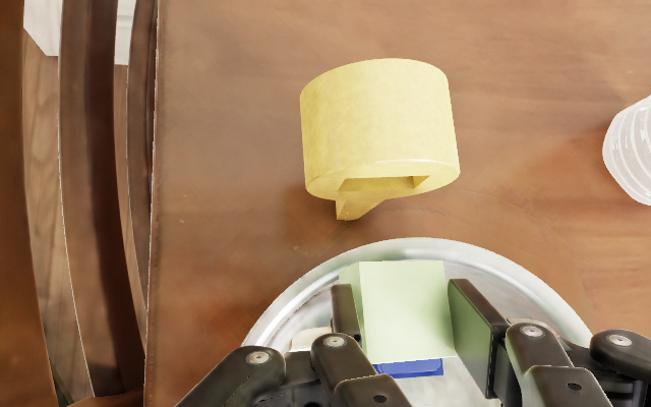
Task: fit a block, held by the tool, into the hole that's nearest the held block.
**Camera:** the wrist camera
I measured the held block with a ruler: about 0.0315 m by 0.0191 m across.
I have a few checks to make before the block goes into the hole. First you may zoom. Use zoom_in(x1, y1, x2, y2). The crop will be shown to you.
zoom_in(250, 117, 540, 407)
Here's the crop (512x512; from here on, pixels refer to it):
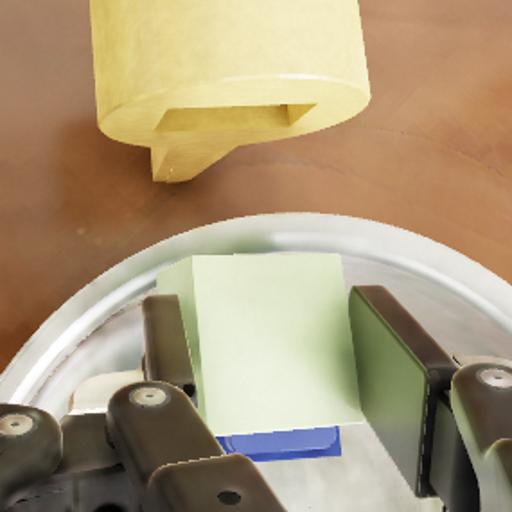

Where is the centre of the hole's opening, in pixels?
(232, 118)

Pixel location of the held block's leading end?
(246, 262)

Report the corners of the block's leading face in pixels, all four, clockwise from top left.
(155, 272), (190, 255), (340, 252), (293, 269)

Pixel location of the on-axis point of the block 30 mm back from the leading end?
(263, 420)

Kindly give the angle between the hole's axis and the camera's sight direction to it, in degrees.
76°

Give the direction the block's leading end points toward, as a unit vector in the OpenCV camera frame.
[-0.07, -0.96, 0.29]

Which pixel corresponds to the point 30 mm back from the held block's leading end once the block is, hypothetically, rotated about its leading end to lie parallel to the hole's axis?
(262, 420)

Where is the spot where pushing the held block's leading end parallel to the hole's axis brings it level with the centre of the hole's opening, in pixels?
(229, 103)

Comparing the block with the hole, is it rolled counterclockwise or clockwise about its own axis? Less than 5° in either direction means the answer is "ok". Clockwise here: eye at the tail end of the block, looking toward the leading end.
clockwise

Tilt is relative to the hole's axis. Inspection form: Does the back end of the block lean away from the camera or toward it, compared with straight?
The back end leans 4° toward the camera.

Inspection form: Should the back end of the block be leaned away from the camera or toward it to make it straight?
The back end should be leaned 4° away from the camera.

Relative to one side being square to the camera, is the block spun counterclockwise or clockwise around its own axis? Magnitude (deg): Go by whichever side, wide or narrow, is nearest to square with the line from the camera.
clockwise, 27°

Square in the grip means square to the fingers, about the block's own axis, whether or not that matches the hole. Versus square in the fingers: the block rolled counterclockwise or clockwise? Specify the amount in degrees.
clockwise, 16°

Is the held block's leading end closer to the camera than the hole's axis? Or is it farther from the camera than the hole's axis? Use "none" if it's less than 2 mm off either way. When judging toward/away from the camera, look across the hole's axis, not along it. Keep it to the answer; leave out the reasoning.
closer

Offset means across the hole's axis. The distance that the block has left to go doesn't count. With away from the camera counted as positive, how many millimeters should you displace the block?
13 mm
